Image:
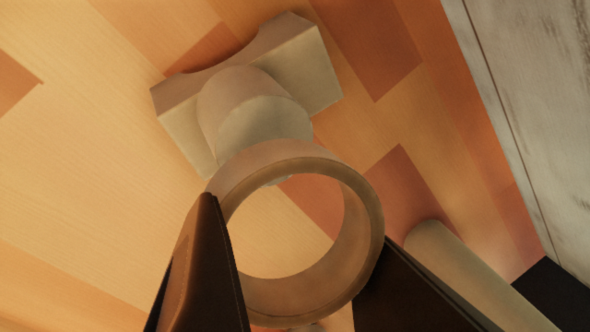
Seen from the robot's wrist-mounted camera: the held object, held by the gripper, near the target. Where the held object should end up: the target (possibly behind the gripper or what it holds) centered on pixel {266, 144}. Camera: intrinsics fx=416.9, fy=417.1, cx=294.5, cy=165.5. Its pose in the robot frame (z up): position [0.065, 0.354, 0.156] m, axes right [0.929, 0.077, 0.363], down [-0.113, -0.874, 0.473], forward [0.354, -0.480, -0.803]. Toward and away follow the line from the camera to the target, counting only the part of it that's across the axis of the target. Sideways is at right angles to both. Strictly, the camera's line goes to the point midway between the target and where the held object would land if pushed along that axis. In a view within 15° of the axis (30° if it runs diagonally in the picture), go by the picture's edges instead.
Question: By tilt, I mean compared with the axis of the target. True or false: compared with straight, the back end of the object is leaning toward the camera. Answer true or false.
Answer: true

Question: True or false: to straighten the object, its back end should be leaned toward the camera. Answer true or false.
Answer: false

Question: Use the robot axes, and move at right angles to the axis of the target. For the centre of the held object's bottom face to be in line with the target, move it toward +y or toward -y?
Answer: +y

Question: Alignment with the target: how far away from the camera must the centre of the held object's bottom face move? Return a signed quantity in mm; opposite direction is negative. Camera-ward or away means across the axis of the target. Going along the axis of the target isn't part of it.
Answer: -6

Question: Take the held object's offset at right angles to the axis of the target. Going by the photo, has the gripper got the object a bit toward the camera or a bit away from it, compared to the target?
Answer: A bit away from the camera, 6 mm.

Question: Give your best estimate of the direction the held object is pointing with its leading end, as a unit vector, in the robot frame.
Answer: [0.09, -0.19, -0.98]

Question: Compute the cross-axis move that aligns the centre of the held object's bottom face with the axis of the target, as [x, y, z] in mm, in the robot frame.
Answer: [3.1, 8.9, 0.0]

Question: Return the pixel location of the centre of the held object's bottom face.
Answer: [280, 218]

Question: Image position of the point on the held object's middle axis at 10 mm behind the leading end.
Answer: [292, 237]

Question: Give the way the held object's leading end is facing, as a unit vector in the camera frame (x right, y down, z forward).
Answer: [-0.29, -0.30, 0.91]

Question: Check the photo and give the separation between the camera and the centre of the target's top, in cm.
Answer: 11.6 cm

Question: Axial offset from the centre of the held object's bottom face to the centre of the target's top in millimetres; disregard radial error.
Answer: 22 mm

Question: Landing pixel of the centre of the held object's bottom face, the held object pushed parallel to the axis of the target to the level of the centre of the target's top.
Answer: [254, 173]
